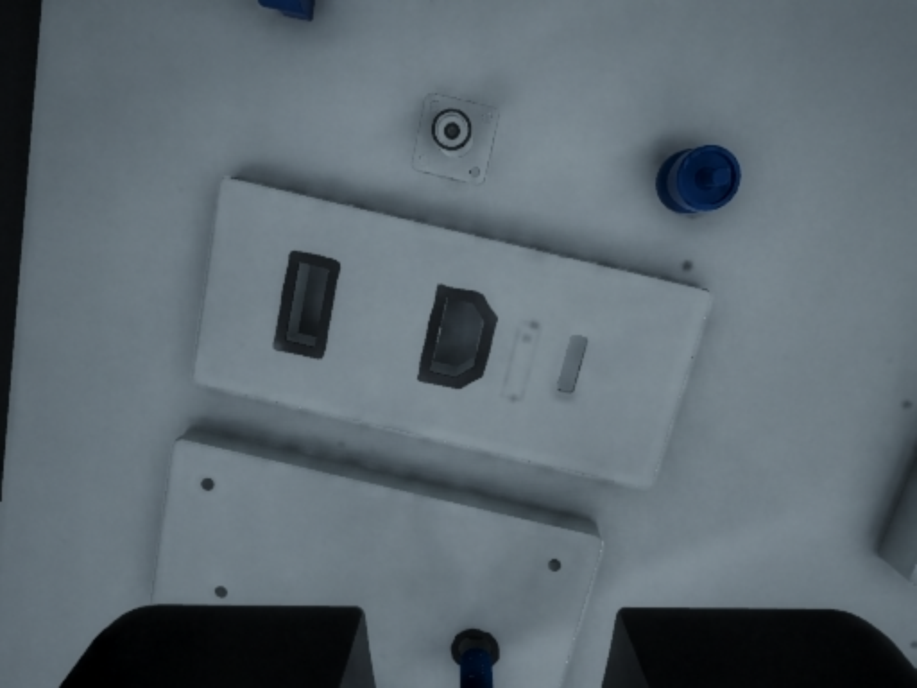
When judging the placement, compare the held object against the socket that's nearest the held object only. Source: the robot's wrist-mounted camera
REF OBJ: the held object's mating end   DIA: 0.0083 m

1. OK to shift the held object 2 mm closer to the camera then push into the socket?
Yes. It's already straight, so go ahead.

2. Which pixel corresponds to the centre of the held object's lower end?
(475,660)

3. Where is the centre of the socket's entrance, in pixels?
(475,650)

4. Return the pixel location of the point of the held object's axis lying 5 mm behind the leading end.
(475,673)

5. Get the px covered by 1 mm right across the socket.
3.8

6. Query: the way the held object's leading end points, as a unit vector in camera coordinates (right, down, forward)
[0.02, -0.18, 0.98]

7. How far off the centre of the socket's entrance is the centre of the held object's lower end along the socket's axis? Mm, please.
1 mm

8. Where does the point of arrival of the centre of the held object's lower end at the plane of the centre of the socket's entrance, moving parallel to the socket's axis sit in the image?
(475,657)

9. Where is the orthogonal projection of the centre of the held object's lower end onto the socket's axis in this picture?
(474,653)

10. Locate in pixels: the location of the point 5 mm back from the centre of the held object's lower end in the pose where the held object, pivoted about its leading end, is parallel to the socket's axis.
(475,673)
